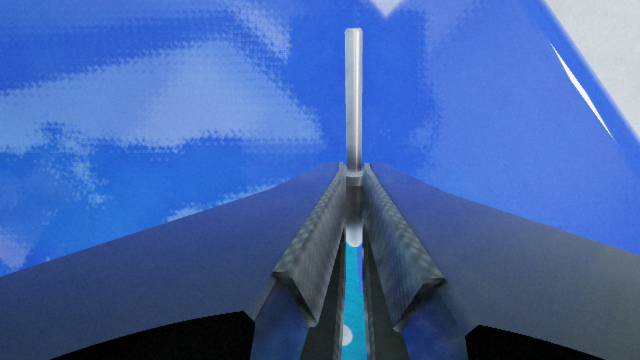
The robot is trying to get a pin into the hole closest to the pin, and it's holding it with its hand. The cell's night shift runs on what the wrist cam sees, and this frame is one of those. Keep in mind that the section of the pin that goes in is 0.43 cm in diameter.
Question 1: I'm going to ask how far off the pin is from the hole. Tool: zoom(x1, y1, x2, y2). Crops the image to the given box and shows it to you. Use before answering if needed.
zoom(230, 10, 580, 360)
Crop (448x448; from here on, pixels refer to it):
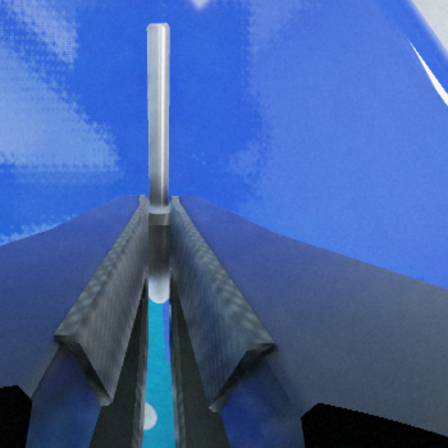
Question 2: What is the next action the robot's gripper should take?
Tilt the pin's rear end 9° right, pivoting on its leading end. Move the pin 3.5 mm away from the camera. Then slide it straight in.
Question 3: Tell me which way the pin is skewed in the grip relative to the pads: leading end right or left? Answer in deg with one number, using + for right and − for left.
1
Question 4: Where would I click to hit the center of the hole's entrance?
(140, 415)
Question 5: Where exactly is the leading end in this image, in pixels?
(159, 299)
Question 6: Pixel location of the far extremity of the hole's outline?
(142, 402)
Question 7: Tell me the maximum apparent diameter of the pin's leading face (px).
23
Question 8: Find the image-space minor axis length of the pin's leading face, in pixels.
13
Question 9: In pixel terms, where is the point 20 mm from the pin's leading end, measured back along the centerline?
(158, 203)
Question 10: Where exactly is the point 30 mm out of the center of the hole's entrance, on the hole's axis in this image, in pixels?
(159, 314)
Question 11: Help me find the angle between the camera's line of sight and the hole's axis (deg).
39
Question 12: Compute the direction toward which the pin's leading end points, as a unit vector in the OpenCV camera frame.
[0.05, 0.90, 0.44]
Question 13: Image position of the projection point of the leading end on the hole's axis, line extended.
(164, 289)
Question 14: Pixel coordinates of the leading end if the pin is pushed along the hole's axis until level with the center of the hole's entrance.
(135, 427)
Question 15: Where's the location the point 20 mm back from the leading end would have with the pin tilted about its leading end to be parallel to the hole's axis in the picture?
(176, 205)
